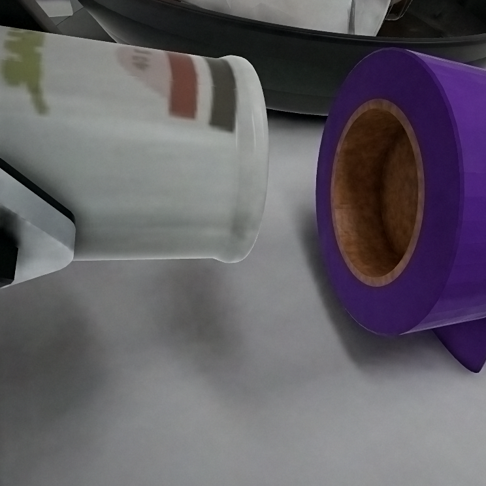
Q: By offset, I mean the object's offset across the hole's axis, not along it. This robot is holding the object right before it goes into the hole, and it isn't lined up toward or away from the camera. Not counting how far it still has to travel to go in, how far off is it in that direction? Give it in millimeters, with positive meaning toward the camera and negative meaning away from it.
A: +8 mm
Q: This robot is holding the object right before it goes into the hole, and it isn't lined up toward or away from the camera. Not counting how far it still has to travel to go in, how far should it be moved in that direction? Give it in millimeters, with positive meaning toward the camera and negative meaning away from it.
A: -8 mm
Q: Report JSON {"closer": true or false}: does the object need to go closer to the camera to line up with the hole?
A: {"closer": false}
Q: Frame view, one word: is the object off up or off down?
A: up
